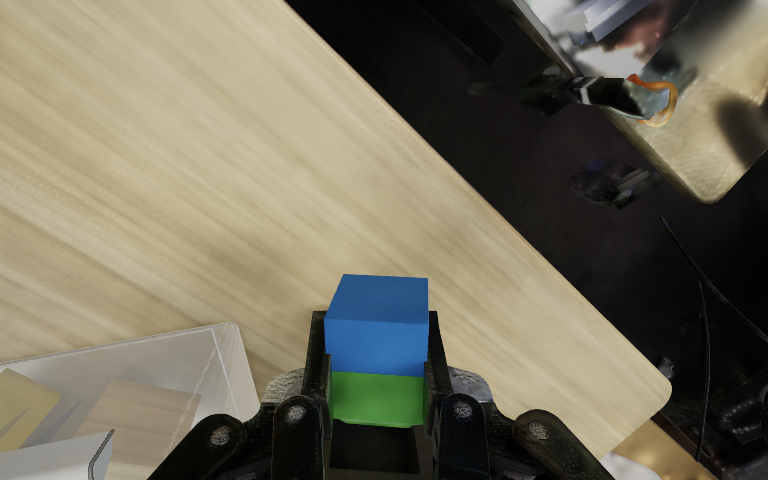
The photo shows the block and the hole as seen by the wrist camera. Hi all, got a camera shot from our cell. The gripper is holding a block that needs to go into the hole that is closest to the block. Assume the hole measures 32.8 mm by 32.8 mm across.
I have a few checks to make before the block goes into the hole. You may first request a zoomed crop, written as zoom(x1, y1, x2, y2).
zoom(220, 190, 510, 480)
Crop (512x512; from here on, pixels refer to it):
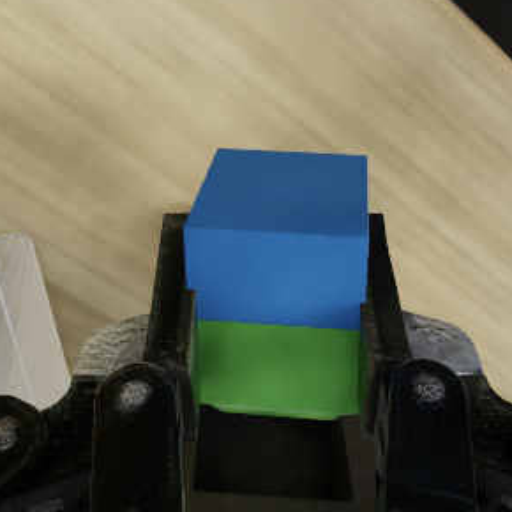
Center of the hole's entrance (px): (272, 431)
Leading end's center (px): (283, 368)
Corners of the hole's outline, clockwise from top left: (203, 371), (336, 383), (354, 502), (192, 490)
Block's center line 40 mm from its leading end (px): (284, 203)
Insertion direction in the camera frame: [-0.15, 0.93, 0.34]
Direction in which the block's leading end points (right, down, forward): [-0.01, 0.94, 0.35]
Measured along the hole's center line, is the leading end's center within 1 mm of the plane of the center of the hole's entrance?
No
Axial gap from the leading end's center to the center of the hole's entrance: 17.7 mm
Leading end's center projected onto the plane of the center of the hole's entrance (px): (271, 432)
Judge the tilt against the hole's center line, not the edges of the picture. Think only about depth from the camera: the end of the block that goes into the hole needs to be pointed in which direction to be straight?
Toward the camera
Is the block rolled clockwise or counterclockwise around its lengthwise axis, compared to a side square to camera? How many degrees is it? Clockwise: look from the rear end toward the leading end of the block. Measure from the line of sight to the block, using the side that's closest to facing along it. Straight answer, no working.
Clockwise, 5.7 deg
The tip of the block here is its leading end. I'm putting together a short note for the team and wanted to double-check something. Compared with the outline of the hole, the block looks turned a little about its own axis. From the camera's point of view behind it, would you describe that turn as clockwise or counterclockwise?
Clockwise
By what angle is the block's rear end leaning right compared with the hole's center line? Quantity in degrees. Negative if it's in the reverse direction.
-8.0
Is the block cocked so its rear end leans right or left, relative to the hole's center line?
Left
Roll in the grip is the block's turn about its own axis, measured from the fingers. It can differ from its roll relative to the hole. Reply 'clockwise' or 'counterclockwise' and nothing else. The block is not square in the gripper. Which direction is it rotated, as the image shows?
clockwise
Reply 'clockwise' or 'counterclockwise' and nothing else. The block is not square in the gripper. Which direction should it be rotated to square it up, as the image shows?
counterclockwise
